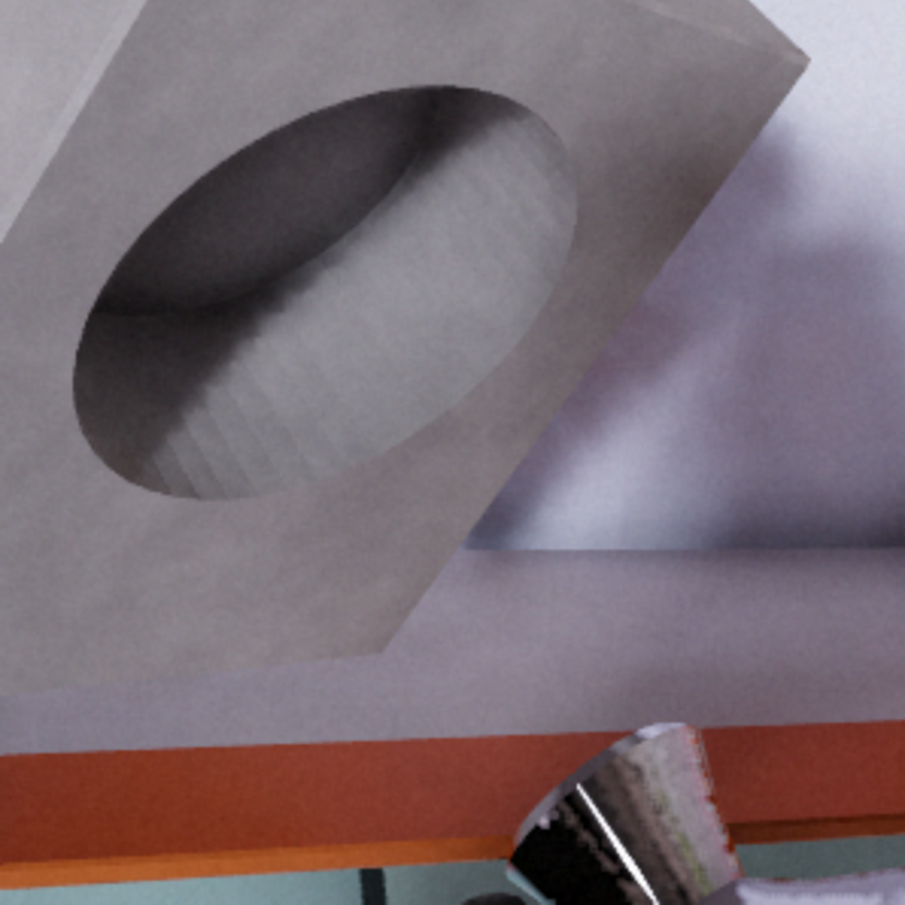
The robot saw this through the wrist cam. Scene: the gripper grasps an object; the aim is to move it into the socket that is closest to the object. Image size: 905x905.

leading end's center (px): x=596, y=788
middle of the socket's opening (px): x=347, y=303
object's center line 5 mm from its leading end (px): x=645, y=863
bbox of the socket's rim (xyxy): [72, 85, 577, 500]
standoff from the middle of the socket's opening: 35 mm
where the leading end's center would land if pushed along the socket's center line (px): x=319, y=367
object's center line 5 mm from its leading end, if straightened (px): x=644, y=861
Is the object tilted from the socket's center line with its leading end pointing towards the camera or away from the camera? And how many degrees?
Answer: 5 degrees towards
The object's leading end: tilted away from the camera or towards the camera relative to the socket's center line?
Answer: towards
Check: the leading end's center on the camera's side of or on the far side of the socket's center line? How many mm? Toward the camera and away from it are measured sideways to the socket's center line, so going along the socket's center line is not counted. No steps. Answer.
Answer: 4 mm to the far side
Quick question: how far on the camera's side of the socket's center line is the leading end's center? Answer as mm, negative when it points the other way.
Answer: -4
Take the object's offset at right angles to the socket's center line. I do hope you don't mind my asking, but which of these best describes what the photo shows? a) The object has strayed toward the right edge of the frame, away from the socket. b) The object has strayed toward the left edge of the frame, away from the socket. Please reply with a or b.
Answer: b
